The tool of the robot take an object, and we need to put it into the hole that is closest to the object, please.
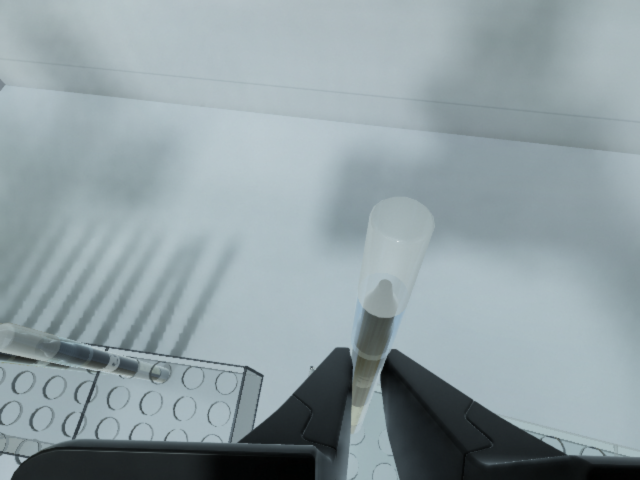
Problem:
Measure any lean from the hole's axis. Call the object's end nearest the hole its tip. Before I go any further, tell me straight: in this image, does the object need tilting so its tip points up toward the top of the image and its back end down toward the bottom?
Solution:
Yes

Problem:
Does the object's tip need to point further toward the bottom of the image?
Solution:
No

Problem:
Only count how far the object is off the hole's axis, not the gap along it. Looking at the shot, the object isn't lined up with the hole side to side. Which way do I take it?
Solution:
Right

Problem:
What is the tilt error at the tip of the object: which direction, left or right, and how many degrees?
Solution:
Left, 4°

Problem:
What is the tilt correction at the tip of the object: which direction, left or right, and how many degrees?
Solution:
Right, 4°

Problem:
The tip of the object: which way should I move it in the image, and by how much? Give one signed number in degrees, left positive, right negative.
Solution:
-4°

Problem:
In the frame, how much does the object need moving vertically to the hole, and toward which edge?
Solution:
5 mm, toward the bottom edge

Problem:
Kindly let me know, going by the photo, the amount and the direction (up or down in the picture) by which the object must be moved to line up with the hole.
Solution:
Down, 5 mm
